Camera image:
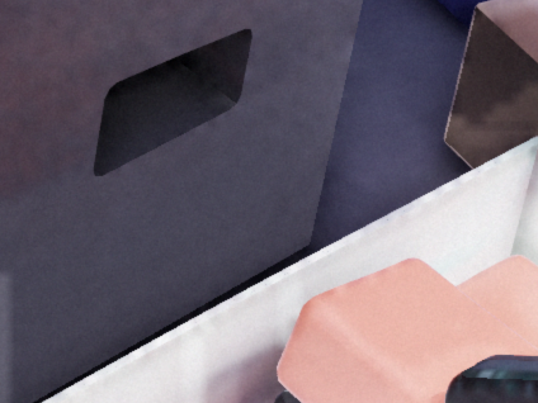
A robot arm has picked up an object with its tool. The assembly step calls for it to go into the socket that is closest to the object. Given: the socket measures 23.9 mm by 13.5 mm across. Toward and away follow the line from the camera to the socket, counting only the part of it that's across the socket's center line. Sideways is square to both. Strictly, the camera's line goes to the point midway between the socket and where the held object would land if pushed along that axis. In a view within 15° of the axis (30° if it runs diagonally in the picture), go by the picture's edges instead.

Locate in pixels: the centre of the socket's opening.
(175, 97)
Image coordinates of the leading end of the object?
(343, 309)
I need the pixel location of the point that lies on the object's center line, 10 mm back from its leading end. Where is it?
(411, 362)
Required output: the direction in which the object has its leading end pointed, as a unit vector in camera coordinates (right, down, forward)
[-0.74, -0.52, 0.42]
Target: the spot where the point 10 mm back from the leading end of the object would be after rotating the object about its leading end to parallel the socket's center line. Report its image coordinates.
(410, 359)
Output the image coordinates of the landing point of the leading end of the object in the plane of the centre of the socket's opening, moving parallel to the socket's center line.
(149, 162)
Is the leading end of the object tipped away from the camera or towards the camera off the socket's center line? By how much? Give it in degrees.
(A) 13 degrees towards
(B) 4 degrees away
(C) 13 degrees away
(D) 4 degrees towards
D
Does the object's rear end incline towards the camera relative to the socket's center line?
No
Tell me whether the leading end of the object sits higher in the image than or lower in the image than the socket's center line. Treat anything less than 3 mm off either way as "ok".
Lower
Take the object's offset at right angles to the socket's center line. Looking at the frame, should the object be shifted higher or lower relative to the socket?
Higher
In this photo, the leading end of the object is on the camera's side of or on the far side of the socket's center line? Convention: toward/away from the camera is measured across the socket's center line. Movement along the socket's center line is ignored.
Far side
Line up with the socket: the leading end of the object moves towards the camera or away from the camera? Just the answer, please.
Towards
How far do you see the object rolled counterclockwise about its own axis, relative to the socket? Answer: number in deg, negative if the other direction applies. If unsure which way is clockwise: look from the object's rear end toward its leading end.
-11
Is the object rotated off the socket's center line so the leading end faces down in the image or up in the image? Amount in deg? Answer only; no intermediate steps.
Up, 1 degree
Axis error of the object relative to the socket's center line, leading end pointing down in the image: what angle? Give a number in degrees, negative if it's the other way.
-1
